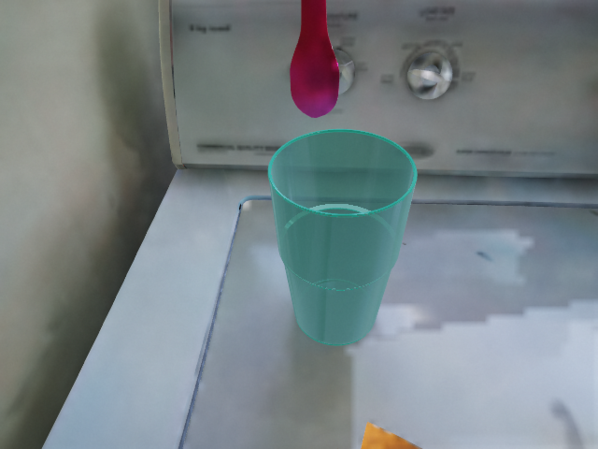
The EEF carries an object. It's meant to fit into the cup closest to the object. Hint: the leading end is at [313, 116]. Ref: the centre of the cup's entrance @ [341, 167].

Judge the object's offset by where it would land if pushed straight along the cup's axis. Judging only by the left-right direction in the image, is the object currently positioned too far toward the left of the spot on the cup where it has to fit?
Yes
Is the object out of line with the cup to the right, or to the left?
left
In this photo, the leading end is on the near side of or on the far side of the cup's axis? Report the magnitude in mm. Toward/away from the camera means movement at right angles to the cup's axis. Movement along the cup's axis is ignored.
1.0 mm to the near side
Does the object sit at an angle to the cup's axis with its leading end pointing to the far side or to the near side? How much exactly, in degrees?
5 deg to the far side
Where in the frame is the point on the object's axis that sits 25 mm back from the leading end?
[313, 73]
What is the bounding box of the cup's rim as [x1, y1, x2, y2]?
[271, 130, 413, 213]
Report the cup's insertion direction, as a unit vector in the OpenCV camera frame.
[0.02, 0.73, 0.68]
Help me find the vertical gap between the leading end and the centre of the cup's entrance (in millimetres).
32.8
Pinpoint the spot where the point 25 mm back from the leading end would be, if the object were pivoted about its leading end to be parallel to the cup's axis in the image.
[313, 71]
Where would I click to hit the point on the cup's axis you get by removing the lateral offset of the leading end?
[344, 116]
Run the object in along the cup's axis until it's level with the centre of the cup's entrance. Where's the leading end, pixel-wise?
[313, 167]
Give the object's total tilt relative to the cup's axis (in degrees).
5
